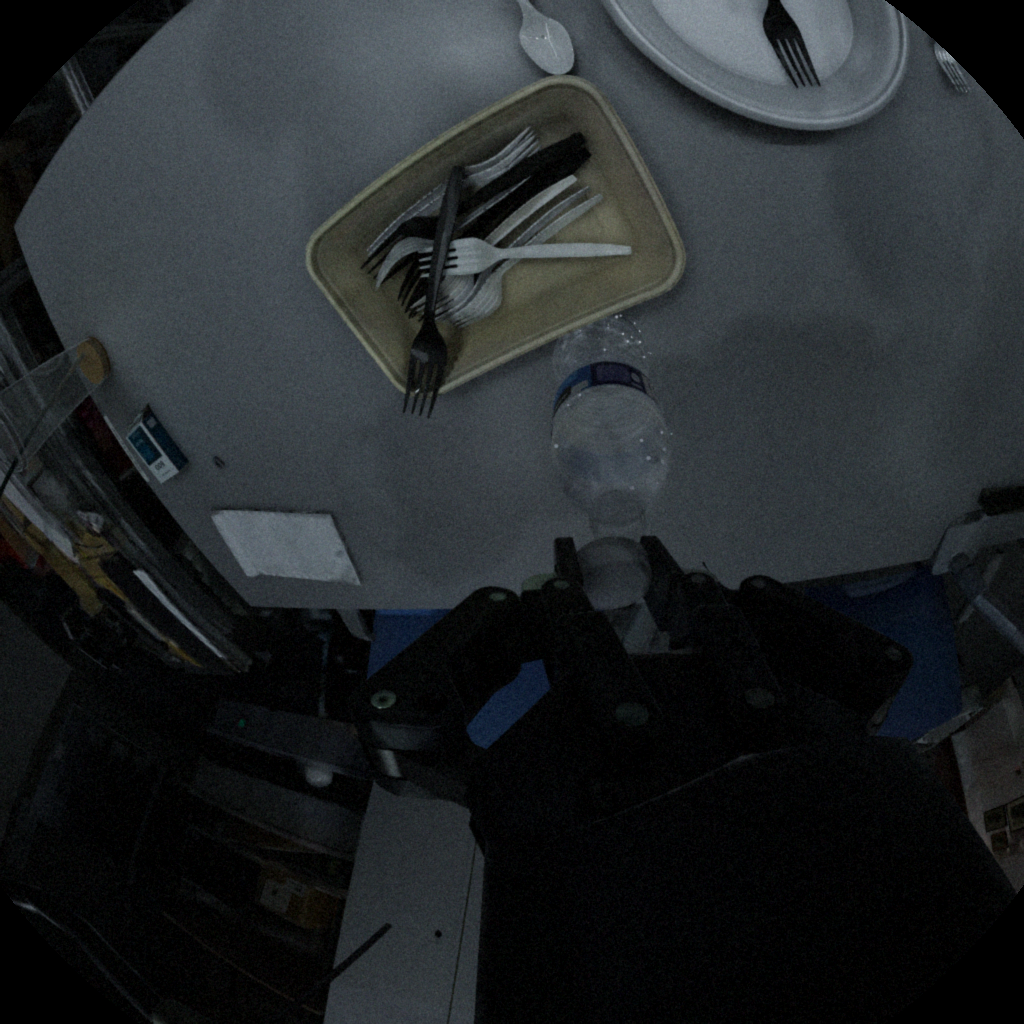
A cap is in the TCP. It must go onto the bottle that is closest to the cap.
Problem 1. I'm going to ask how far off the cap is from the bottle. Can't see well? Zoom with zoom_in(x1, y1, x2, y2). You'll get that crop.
zoom_in(540, 450, 700, 610)
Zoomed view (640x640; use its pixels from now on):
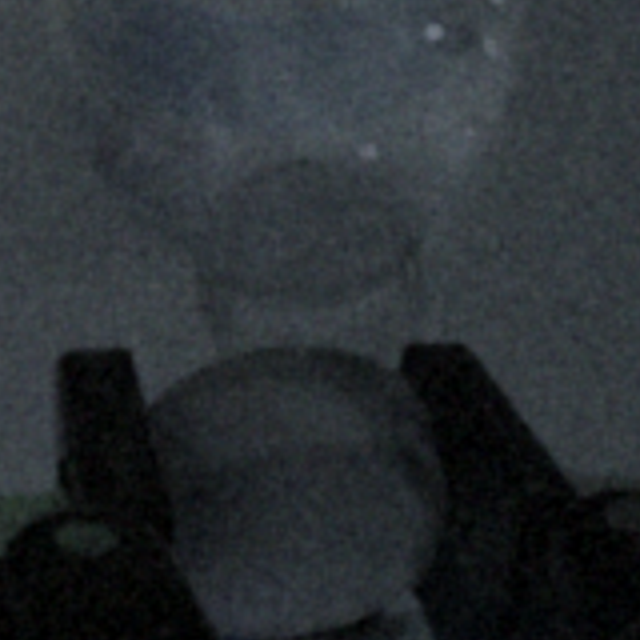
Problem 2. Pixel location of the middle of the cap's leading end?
x=275, y=449
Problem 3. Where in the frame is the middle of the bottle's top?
x=312, y=309
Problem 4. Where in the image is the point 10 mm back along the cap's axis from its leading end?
x=290, y=533
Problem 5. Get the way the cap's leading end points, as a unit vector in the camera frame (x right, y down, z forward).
[0.01, -0.68, 0.73]
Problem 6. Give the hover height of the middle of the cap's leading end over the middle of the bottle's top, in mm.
20.4
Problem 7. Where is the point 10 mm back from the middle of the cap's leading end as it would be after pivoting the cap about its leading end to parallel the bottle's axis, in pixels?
x=278, y=533
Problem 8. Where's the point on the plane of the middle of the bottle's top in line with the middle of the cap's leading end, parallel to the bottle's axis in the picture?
x=268, y=297
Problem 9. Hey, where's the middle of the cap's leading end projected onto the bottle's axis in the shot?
x=322, y=461
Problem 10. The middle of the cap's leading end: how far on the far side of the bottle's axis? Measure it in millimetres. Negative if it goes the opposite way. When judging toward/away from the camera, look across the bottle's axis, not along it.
-2.2
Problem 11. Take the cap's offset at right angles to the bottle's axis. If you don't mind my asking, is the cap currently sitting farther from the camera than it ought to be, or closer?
closer
